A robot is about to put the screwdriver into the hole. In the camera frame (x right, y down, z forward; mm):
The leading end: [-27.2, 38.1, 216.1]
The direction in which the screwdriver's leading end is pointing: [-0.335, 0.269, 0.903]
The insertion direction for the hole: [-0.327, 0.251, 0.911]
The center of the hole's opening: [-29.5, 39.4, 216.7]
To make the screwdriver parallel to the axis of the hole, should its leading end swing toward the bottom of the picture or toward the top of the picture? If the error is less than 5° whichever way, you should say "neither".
neither

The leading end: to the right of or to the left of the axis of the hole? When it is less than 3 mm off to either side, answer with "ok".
ok

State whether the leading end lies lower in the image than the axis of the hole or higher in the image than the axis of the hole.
higher
